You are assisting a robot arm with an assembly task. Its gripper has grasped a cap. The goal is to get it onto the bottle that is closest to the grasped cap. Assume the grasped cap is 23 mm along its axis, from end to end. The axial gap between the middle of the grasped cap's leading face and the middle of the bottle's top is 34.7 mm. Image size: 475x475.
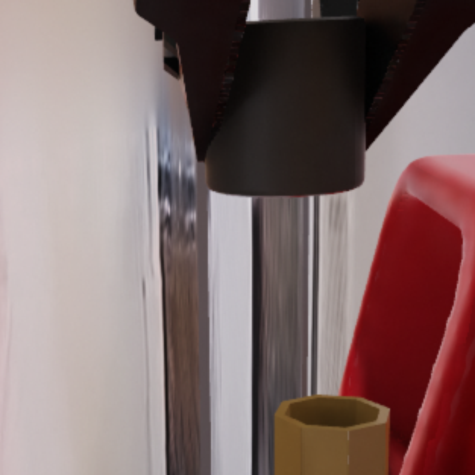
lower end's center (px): (284, 188)
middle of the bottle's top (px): (331, 412)
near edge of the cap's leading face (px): (282, 198)
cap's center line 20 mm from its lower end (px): (283, 42)
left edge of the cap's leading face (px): (206, 189)
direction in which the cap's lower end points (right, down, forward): [0.05, 0.97, 0.24]
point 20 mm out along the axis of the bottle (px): (333, 282)
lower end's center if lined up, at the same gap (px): (334, 182)
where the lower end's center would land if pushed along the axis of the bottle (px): (283, 421)
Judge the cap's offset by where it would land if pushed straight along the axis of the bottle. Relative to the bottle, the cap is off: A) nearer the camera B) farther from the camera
A
